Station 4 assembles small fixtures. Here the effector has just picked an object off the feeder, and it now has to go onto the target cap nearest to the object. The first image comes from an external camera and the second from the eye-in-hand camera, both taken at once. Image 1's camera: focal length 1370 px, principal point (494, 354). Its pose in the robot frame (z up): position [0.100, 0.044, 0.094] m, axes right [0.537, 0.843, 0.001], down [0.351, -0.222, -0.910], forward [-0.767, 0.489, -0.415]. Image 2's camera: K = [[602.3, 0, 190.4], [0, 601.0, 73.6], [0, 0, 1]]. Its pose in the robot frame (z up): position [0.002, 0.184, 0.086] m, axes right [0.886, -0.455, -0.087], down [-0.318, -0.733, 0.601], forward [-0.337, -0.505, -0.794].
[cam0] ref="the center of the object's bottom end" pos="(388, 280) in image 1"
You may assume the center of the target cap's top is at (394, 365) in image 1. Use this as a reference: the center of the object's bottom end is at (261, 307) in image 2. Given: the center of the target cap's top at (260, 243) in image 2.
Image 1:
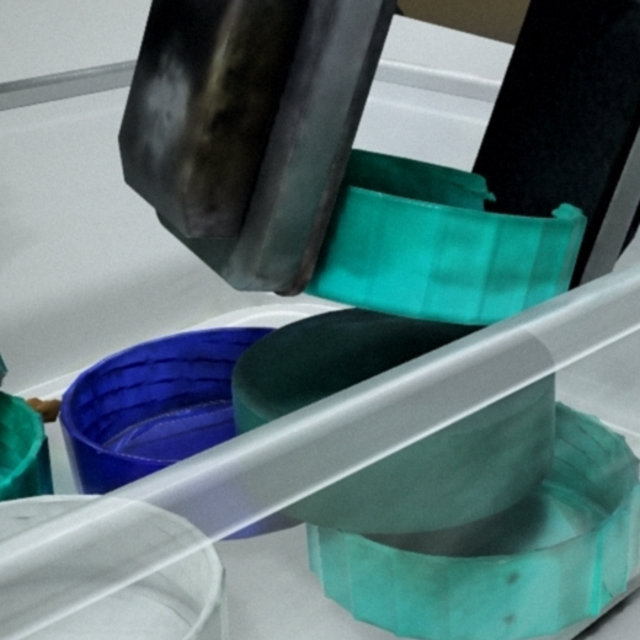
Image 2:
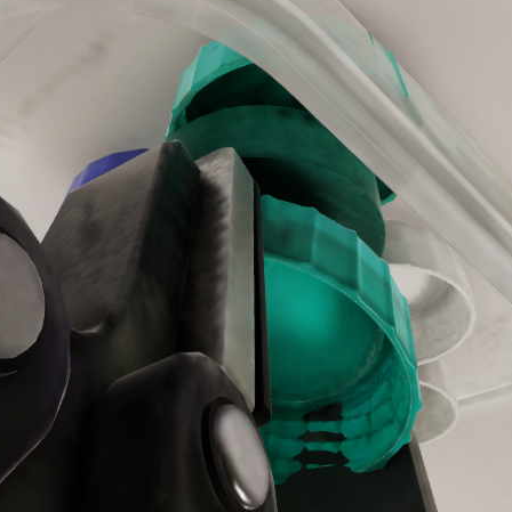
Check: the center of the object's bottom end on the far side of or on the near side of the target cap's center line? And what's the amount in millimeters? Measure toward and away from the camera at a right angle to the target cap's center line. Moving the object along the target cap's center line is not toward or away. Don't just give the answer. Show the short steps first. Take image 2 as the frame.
Image 2: leading end at (261, 307), target cap at (260, 243)
Image 1: leading end at (388, 280), target cap at (394, 365)
Let g be the gap along the axis, d the offset away from image 2's camera, and s the offset to the right in image 2
s ≈ 0.0 mm
In image 2 it looks 8.7 mm out along the axis: 0.79 g + 0.61 d = 8.7
In image 1 it looks -0.4 mm across the axis (right is positive): -1.0 d + 0.09 s = -0.4
Solving: g = 10.7 mm, d = 0.4 mm
=> 0.4 mm to the far side

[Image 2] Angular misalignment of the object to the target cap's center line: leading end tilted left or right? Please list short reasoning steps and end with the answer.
Leading end at (261, 307)
10 mm back along its center line: (249, 365)
If it were straight, that would be at (261, 378)
The difference has a component of 12.4 px left
At about 7.9 px/mm, that's 12.4 / 7.9 = 1.6 mm
Its back end leans asin(1.6 / 10) = 9° that way, so its leading end points right
=> right

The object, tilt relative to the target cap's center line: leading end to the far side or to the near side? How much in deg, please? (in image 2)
14° to the far side
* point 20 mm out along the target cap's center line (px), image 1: (389, 201)
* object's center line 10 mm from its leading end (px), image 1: (405, 193)
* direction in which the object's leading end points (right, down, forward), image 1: [-0.20, 0.95, 0.22]
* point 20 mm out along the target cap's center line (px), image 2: (261, 371)
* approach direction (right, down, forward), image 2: [0.09, -0.60, 0.79]
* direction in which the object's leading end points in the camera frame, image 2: [0.26, -0.39, 0.88]
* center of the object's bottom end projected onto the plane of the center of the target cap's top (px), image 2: (260, 245)
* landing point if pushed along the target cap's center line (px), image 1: (391, 365)
